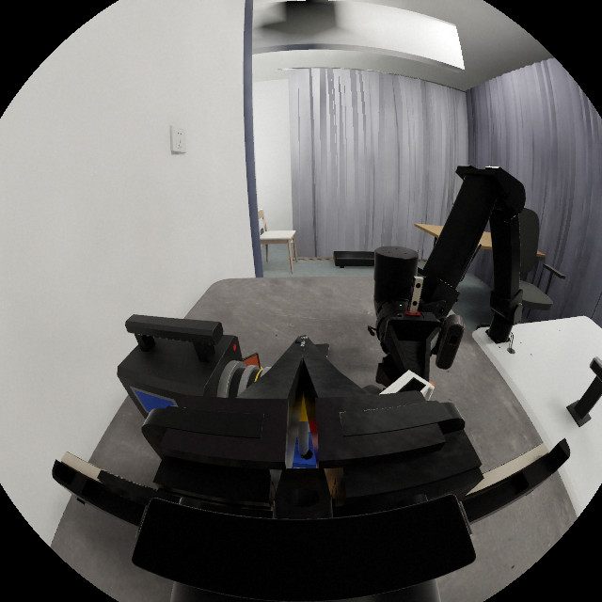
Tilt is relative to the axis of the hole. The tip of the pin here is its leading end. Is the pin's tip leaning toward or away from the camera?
It's leaning toward the camera.
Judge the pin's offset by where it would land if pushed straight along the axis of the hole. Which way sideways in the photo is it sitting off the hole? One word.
left
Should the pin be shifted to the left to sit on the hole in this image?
No
